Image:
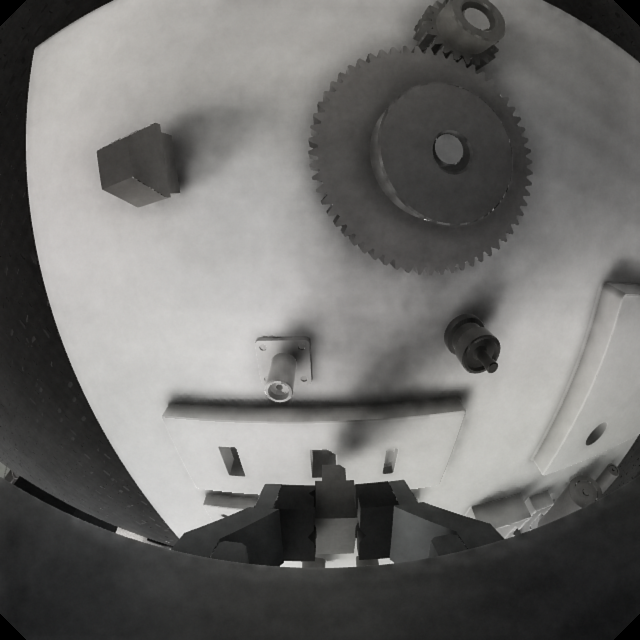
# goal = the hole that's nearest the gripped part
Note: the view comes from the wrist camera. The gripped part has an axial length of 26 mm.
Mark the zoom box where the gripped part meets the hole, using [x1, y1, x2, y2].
[260, 400, 440, 580]
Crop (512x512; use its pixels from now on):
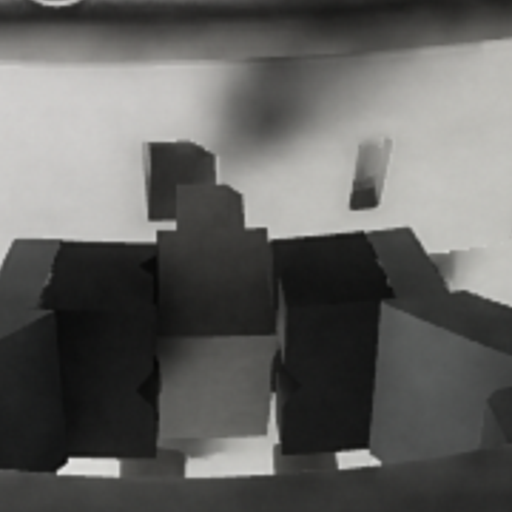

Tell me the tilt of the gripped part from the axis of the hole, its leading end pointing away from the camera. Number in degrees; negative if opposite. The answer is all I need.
9.3

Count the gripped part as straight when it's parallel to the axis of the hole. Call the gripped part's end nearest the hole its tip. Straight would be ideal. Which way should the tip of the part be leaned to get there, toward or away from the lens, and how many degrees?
Toward the lens, 9.3°

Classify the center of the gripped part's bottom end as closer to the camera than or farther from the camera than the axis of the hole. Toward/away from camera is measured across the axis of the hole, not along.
closer

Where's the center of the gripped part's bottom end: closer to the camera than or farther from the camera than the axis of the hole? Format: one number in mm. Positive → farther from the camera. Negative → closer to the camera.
-3.9
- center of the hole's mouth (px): [181, 184]
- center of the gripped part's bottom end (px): [209, 229]
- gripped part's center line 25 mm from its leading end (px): [214, 385]
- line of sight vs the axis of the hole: 52.1 degrees
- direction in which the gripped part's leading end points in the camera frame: [0.01, -0.26, 0.97]
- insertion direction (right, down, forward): [0.00, -0.41, 0.91]
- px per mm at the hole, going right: 7.2
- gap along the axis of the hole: 10.9 mm
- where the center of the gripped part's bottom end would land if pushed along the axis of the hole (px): [206, 166]
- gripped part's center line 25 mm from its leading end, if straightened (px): [215, 402]
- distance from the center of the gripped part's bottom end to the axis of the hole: 5.3 mm
